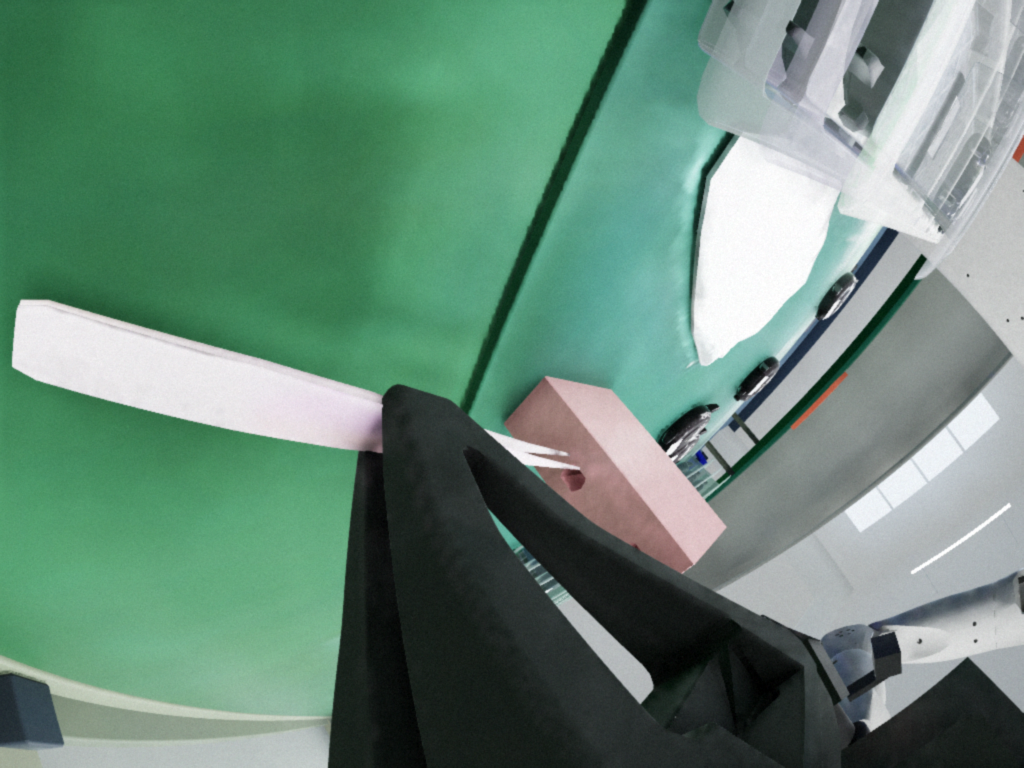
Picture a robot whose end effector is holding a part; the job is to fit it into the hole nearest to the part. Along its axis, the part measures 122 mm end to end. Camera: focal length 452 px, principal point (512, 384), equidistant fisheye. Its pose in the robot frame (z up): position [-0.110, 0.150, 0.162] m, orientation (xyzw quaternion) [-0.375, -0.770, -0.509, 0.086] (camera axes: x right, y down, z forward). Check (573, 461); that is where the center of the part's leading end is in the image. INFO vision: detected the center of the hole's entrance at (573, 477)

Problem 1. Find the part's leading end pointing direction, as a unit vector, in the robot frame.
[-0.08, 0.99, 0.10]
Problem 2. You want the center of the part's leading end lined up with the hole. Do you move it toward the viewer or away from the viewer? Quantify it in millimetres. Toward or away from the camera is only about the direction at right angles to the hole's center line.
Away, 1.5 mm
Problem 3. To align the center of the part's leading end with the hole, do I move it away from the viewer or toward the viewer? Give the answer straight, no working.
Away
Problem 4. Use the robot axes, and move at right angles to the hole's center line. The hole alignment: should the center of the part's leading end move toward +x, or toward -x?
+x
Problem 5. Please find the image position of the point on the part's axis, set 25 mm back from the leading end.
(521, 452)
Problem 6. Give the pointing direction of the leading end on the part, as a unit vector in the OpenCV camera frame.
[0.59, 0.22, 0.78]
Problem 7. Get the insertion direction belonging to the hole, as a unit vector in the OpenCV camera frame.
[0.59, 0.10, 0.80]
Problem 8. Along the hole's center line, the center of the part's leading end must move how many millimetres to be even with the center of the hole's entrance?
1.0 mm
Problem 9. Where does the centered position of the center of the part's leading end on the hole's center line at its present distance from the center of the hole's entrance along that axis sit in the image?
(571, 478)
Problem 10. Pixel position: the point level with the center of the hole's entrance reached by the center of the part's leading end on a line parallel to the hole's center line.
(575, 461)
